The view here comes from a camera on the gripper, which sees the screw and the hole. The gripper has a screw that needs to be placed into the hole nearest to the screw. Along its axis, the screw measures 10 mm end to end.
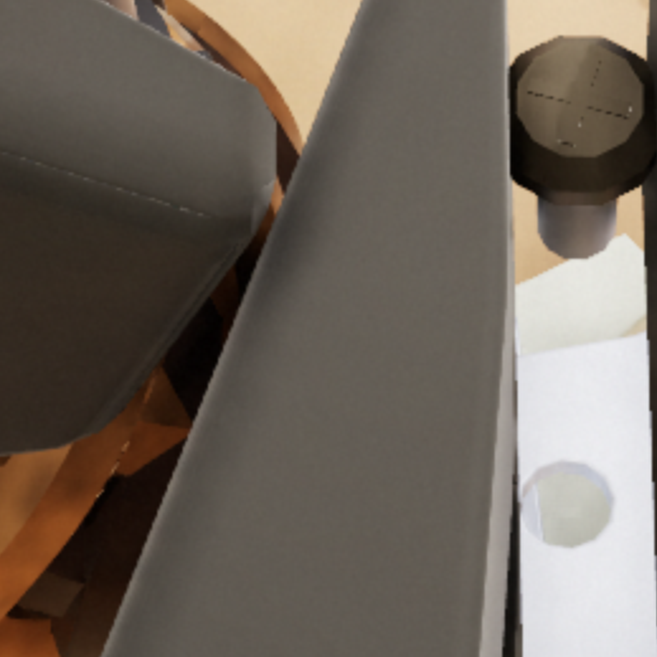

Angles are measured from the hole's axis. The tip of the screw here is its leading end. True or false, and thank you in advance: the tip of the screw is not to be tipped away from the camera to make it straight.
True
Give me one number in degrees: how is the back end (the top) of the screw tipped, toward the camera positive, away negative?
+7°
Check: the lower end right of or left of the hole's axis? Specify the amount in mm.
left, 0.3 mm
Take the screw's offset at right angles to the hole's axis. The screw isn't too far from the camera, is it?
No, it isn't.
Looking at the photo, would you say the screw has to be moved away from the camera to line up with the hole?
Yes
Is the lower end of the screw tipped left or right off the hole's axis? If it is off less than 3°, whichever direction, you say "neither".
neither
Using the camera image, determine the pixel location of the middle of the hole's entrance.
[566, 503]
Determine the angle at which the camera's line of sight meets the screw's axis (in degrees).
24°
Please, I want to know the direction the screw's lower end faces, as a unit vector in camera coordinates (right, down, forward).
[-0.02, 0.48, 0.88]
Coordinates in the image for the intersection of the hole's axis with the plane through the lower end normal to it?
[588, 188]
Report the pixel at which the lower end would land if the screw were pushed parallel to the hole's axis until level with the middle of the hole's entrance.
[556, 537]
